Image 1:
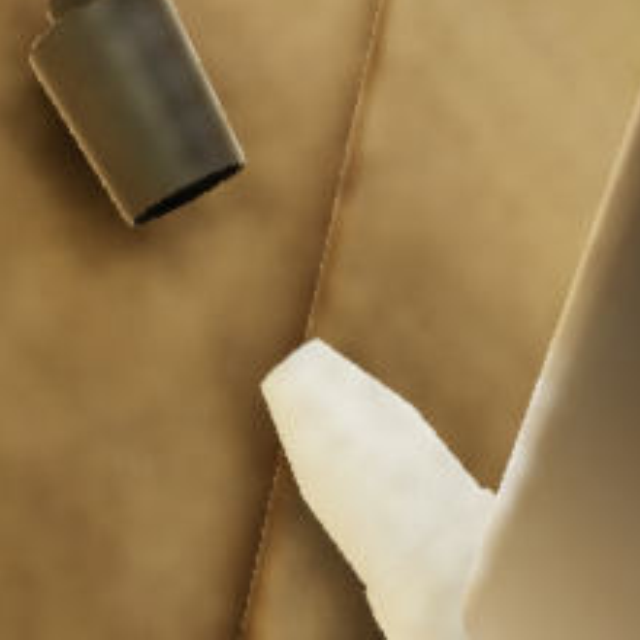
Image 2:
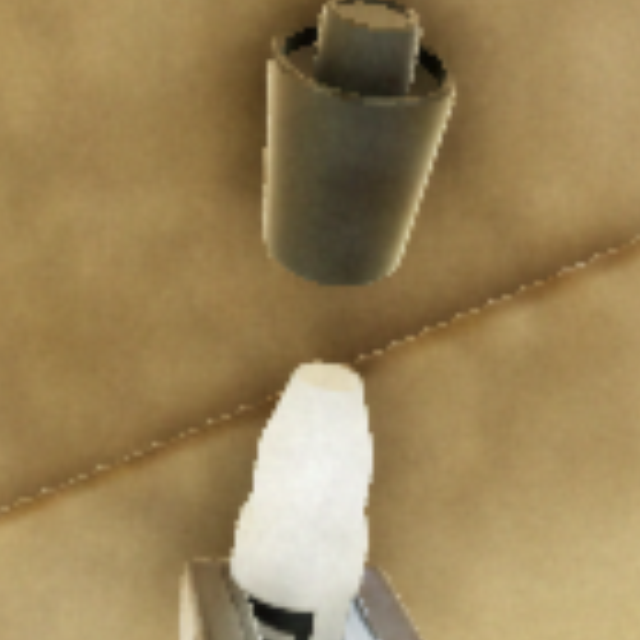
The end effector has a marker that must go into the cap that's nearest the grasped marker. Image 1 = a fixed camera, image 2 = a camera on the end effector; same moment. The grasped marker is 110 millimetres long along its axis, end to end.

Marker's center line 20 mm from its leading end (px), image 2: (305, 517)
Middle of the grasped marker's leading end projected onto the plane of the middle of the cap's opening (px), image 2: (356, 238)
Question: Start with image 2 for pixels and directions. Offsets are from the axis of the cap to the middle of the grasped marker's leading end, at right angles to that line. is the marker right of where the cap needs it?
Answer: yes
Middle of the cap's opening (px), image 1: (187, 192)
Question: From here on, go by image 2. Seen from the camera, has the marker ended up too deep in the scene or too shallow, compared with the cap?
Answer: Too deep
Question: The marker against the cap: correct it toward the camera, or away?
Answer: toward the camera
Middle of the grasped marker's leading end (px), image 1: (289, 363)
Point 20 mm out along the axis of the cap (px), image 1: (282, 369)
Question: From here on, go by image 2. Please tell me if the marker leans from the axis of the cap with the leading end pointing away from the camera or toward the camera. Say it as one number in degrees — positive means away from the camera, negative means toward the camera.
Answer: 15
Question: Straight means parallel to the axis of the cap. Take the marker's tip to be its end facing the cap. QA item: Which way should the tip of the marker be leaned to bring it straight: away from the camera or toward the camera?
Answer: The tip should be leaned 15° toward the camera.
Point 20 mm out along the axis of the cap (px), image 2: (305, 384)
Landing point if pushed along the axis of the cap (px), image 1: (196, 191)
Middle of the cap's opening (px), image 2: (332, 245)
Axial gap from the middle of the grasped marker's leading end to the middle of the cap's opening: 2.00 cm
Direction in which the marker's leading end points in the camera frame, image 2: [0.05, -0.90, -0.44]
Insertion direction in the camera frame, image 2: [0.03, -0.75, -0.66]
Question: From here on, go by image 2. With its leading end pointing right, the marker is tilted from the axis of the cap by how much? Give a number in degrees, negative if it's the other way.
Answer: -3
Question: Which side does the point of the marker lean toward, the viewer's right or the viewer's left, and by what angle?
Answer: The viewer's left, 3°
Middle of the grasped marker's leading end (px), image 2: (327, 376)
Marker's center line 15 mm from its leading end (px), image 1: (395, 500)
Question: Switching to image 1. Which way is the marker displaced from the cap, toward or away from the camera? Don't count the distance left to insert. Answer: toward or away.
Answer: away
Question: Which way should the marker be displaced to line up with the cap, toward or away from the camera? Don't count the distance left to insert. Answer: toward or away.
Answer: toward
